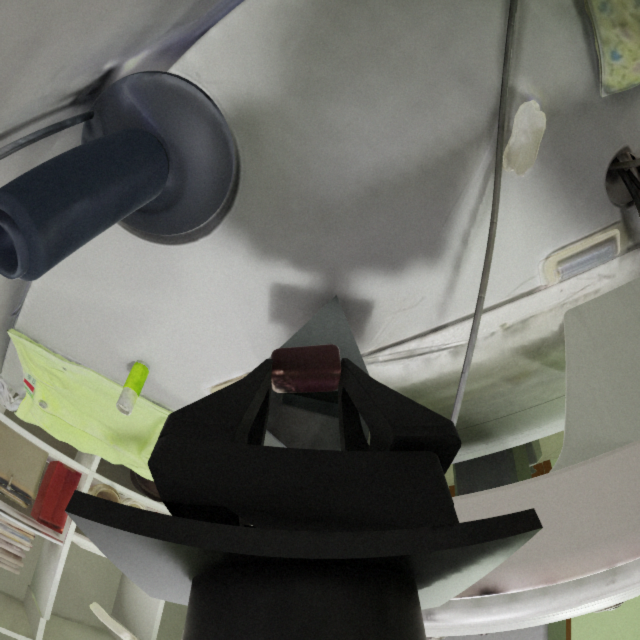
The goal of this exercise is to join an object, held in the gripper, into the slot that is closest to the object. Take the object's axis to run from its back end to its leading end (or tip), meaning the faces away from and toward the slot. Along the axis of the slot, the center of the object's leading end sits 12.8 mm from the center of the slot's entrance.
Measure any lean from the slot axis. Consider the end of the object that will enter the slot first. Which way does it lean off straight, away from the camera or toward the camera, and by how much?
Away from the camera, 10°

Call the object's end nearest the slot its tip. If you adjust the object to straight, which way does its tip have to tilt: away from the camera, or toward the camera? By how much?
Toward the camera, 10 degrees

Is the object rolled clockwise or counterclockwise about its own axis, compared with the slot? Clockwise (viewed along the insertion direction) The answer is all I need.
counterclockwise

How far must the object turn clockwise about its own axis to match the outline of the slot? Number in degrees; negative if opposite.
13

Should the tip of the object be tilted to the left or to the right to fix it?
The tip should be tilted to the left.

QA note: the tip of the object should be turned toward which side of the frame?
Left

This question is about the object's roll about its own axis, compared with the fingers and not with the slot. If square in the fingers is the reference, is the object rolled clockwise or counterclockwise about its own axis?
counterclockwise

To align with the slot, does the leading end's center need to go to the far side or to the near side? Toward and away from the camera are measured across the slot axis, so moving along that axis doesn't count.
near side

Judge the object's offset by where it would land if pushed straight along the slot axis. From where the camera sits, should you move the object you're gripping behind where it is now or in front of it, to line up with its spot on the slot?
In front

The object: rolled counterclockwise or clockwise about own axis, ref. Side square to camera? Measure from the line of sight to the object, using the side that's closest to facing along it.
clockwise

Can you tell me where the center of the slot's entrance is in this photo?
(314, 399)

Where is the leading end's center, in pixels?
(305, 381)

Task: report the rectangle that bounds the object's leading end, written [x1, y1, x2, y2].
[273, 366, 337, 395]

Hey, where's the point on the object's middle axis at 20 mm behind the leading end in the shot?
(302, 360)

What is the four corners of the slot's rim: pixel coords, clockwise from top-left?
(286, 379), (347, 393), (344, 419), (278, 404)

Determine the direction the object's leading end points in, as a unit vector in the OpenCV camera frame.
[0.03, 0.60, 0.80]

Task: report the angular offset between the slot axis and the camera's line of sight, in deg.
32°

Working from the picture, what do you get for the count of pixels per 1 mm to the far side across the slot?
1.6

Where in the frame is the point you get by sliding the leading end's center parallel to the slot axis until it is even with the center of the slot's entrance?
(302, 394)

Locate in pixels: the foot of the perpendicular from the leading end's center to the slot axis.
(317, 385)

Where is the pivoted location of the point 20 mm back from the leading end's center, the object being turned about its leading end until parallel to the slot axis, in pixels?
(310, 356)
